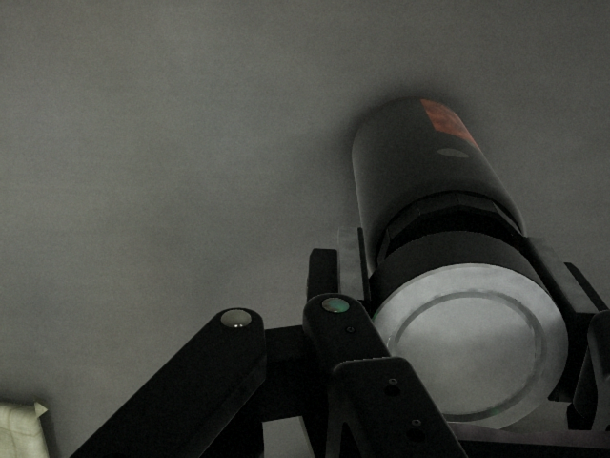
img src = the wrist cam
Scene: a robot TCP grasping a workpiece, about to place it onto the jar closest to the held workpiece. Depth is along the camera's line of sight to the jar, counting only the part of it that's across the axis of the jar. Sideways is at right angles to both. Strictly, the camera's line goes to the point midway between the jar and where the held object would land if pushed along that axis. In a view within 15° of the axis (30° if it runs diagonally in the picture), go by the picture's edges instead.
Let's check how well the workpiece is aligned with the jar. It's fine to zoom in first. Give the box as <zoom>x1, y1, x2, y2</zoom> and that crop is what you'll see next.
<zoom>250, 98, 610, 458</zoom>
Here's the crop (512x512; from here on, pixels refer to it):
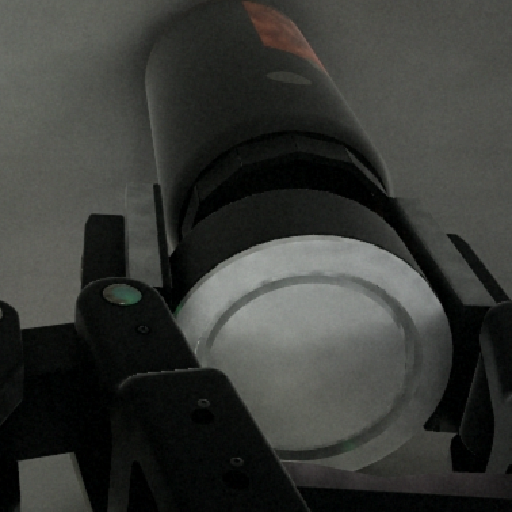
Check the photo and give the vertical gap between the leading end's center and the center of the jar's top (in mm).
12.8 mm
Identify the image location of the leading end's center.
(284, 306)
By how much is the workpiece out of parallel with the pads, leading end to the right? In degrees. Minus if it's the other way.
0
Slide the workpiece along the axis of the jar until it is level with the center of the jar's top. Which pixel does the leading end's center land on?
(270, 263)
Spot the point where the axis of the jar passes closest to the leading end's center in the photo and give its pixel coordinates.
(306, 289)
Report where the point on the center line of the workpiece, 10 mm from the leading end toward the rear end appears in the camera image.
(296, 342)
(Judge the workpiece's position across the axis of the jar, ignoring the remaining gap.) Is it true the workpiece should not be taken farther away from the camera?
Yes
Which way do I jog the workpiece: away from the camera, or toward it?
toward
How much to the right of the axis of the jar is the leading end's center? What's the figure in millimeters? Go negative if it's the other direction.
-4.0
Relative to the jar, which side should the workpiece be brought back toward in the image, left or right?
Right
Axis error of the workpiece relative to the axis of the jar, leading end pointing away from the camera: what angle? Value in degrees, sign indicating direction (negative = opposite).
+3
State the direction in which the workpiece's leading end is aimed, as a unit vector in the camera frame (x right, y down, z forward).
[0.03, -0.41, 0.91]
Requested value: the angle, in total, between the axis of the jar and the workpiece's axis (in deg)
3°
